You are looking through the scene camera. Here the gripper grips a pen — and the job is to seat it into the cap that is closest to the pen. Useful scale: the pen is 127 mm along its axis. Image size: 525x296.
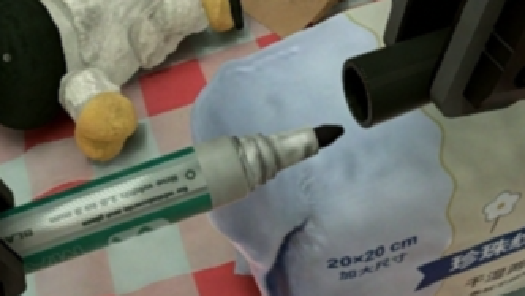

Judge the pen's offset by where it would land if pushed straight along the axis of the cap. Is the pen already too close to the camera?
No
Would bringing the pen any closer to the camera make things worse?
No
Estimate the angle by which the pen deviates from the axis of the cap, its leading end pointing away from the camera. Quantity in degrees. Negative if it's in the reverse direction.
0
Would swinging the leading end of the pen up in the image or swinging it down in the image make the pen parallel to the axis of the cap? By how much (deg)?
1° up
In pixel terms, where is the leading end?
(343, 129)
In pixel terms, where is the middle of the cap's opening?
(356, 94)
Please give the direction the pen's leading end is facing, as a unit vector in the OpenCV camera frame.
[0.94, -0.33, 0.01]
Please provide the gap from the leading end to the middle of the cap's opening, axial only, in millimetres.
4
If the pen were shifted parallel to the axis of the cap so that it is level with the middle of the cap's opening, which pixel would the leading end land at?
(359, 123)
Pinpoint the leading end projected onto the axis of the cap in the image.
(339, 100)
